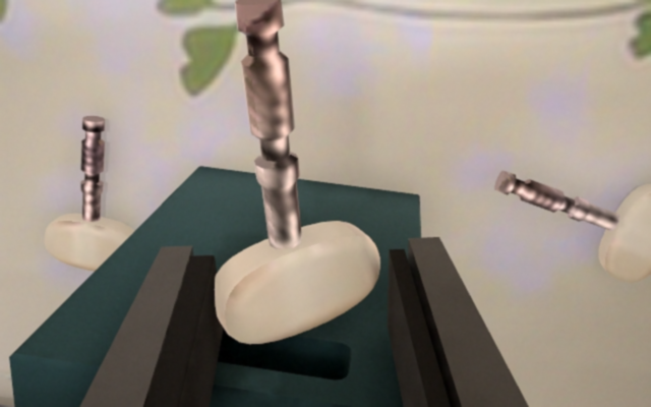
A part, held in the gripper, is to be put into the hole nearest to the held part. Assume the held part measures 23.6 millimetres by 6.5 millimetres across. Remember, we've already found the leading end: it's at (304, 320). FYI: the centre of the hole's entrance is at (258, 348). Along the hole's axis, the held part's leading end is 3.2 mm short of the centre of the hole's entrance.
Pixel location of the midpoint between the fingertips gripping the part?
(302, 288)
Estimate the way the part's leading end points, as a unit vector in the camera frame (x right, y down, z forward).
[0.08, 0.87, 0.48]
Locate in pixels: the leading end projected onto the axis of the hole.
(259, 328)
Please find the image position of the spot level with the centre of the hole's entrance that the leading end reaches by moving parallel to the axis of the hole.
(302, 339)
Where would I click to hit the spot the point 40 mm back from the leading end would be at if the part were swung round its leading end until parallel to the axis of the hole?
(331, 28)
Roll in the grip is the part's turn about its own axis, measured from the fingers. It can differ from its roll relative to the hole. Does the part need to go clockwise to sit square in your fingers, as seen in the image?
Yes
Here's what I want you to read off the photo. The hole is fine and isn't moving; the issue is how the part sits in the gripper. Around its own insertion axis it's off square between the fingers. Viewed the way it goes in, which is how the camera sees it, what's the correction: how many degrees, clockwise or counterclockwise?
27 degrees clockwise
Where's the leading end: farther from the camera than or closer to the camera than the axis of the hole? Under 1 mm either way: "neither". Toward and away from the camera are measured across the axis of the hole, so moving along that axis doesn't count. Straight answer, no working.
farther
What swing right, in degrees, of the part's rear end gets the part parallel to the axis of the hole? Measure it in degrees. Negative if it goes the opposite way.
10
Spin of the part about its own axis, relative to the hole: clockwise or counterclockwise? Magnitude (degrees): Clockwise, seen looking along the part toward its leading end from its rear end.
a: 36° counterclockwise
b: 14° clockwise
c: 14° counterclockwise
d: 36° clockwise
a
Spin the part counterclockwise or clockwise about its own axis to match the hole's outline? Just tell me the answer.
clockwise
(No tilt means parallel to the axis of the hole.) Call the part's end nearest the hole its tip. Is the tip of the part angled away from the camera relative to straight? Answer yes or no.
yes
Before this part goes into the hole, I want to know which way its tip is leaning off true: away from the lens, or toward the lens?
Away from the lens
